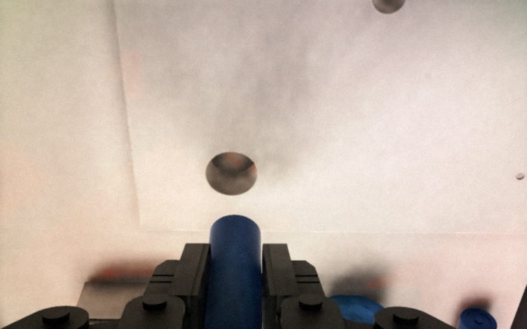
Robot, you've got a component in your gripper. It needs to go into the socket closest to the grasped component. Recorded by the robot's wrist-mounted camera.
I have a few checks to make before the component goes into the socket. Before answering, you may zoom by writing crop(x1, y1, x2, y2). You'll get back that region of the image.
crop(30, 39, 320, 329)
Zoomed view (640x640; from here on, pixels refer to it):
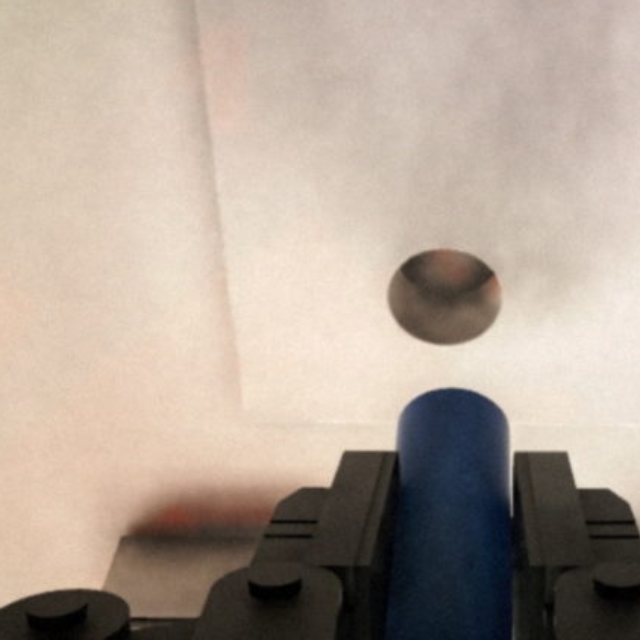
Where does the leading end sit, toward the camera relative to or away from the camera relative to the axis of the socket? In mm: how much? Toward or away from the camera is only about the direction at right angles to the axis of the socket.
Away, 10.7 mm
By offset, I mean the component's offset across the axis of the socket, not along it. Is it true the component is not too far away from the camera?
No
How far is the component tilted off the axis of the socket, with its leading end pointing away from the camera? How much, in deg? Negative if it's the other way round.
-3
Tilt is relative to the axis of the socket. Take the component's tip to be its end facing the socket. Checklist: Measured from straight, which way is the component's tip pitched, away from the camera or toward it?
The tip is pitched 3° toward the camera.
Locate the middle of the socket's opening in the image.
(445, 298)
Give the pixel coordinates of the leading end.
(453, 428)
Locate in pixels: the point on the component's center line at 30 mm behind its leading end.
(446, 596)
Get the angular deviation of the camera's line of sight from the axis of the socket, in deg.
33 deg
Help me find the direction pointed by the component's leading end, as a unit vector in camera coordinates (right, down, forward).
[-0.01, -0.58, 0.82]
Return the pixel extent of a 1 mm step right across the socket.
6.8
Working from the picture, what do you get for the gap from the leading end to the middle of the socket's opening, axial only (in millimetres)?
17.2 mm
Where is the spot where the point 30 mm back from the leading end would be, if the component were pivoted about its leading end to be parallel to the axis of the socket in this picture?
(446, 586)
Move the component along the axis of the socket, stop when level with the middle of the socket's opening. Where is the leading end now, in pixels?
(457, 357)
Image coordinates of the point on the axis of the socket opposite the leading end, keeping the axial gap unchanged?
(440, 366)
